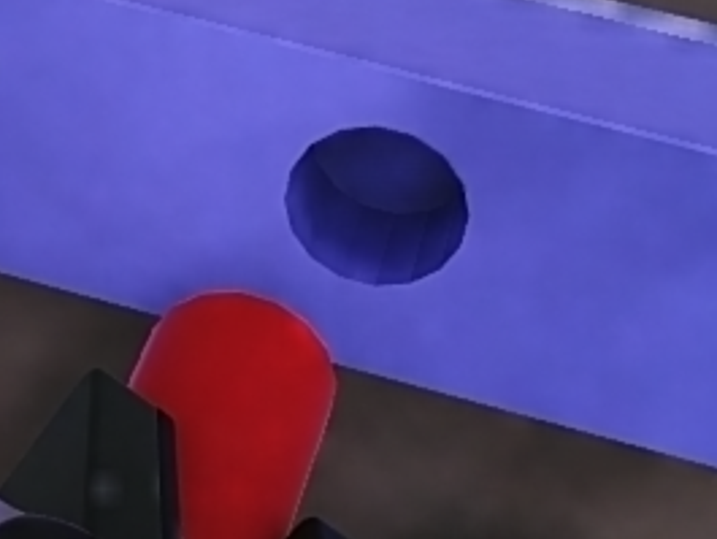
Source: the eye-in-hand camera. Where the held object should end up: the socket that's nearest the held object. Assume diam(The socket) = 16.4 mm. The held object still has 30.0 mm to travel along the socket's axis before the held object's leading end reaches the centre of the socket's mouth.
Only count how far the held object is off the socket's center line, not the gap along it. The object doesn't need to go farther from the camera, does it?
Yes, it does.
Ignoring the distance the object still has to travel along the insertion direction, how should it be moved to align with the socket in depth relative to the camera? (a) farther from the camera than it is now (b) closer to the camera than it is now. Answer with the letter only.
a
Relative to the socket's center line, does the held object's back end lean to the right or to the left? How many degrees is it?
1 degree left
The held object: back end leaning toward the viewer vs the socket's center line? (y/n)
no
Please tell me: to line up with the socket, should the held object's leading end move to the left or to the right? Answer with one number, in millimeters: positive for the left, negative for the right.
-6
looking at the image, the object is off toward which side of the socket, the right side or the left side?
the left side
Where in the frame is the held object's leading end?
(246, 356)
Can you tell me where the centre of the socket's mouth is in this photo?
(375, 207)
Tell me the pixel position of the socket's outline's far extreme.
(349, 281)
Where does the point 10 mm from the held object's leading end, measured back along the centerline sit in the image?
(212, 443)
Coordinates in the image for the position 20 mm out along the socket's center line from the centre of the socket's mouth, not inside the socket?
(338, 328)
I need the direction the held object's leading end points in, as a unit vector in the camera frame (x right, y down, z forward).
[0.31, -0.63, 0.71]
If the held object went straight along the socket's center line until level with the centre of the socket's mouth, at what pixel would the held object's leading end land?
(314, 172)
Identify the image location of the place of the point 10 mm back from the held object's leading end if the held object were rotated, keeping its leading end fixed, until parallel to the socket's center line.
(219, 430)
